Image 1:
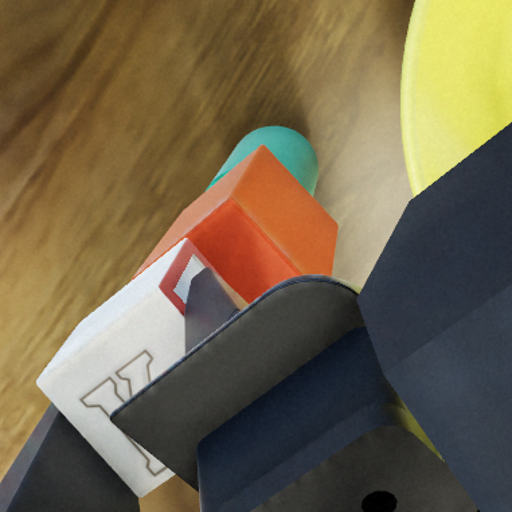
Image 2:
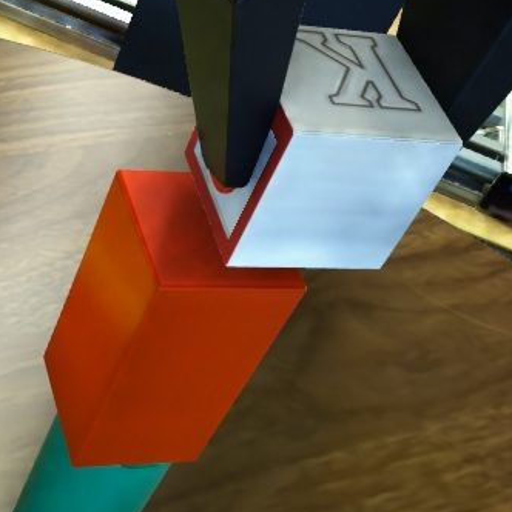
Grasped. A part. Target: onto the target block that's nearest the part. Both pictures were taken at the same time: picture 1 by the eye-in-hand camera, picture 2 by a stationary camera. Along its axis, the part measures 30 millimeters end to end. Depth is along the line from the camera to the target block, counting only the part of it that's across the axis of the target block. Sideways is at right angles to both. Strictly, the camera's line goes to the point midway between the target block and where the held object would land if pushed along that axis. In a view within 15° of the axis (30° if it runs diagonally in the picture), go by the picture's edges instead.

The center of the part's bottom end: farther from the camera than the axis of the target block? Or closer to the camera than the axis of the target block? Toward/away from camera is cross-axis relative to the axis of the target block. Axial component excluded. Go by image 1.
Farther
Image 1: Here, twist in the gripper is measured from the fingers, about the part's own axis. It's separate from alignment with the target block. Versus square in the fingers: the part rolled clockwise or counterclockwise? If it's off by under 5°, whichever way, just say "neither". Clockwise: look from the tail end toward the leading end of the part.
neither
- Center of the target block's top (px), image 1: (225, 295)
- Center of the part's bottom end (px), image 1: (177, 333)
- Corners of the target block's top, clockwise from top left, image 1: (125, 284), (230, 195), (329, 306), (220, 388)
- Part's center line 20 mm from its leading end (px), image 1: (158, 373)
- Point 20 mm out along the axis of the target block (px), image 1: (208, 330)
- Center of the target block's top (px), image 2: (211, 226)
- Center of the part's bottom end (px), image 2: (278, 210)
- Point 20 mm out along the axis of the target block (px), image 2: (253, 145)
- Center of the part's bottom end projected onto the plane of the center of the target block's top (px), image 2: (267, 230)
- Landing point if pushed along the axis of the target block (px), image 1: (183, 323)
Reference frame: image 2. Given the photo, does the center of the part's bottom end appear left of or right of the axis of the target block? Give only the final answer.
Right
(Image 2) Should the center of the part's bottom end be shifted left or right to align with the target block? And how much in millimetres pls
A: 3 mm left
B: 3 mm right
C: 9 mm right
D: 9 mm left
D
